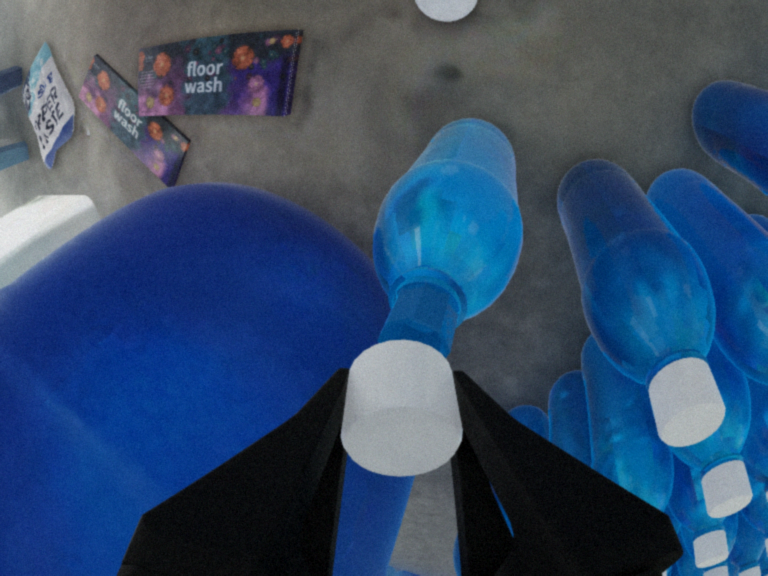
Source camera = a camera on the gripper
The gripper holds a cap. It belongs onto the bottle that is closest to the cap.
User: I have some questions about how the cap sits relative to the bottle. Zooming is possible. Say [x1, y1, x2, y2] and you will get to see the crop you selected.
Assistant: [280, 250, 510, 480]
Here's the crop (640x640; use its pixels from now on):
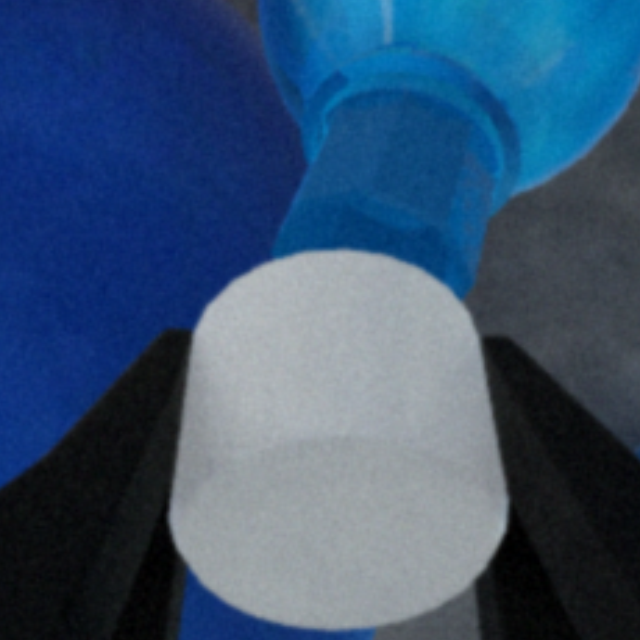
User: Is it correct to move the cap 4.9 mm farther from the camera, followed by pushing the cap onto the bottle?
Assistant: No. Swing the cap's back end 13.6° left and 9.2° farther from the camera, pivoting on its leading end. Then make that move, and guide it straight on.
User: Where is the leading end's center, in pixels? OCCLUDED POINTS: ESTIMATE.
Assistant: (335, 366)
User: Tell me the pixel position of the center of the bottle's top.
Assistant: (370, 268)
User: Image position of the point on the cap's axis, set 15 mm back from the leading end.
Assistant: (337, 470)
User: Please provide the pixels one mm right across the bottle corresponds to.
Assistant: 8.2
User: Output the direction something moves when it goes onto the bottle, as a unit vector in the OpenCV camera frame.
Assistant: [0.28, -0.55, 0.79]
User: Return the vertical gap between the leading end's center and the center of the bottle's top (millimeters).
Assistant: 20.8
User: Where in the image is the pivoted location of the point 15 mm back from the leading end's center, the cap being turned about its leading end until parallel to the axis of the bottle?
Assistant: (296, 476)
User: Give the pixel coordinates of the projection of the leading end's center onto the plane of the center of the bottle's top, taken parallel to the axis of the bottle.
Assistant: (377, 240)
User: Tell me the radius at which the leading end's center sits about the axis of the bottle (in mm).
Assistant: 4.9
